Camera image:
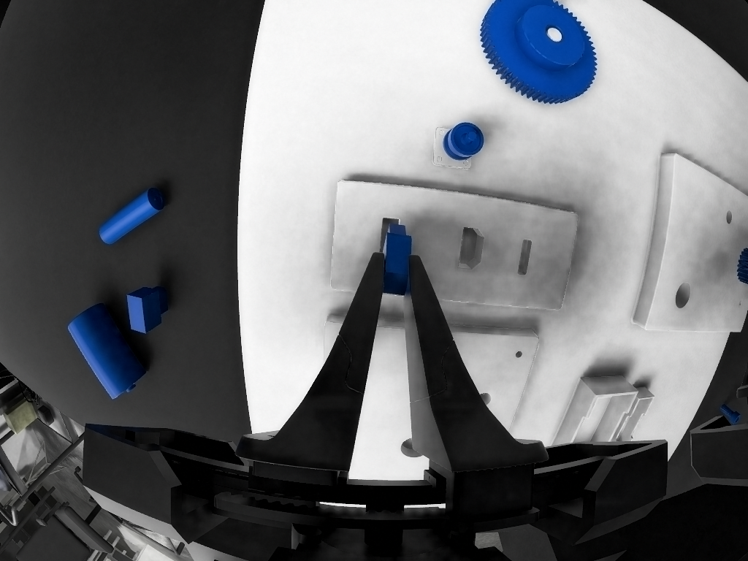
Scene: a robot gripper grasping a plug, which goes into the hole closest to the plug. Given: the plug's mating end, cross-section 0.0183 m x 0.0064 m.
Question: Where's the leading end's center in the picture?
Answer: [393, 243]
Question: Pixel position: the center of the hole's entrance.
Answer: [389, 240]
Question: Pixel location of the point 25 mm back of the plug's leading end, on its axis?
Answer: [395, 282]
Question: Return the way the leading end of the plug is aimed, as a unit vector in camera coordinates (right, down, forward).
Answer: [0.02, -0.64, 0.77]
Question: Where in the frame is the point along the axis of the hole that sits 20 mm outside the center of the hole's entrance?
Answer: [389, 247]
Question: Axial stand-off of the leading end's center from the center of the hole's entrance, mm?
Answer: Unclear when looking along the axis: probably 3 to 19 mm. A look from the side would help.
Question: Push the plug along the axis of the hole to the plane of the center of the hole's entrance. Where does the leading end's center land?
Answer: [392, 240]
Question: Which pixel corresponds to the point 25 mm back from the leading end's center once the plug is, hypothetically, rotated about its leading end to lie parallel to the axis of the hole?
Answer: [394, 253]
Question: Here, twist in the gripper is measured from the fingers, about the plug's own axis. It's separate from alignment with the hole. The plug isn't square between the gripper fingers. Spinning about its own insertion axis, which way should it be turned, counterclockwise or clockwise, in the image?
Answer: counterclockwise
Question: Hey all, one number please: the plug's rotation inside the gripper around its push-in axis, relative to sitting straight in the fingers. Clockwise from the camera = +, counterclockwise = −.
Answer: 6°
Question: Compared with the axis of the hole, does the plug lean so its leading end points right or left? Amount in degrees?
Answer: Left, 1°
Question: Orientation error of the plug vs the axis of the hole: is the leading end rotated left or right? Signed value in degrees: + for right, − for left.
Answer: -1
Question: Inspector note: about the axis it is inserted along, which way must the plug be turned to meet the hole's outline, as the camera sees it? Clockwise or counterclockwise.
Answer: counterclockwise
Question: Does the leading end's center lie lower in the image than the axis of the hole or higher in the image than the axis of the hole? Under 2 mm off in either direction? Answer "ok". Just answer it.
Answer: ok
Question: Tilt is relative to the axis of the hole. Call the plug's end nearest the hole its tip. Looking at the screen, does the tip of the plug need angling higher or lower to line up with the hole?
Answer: Lower
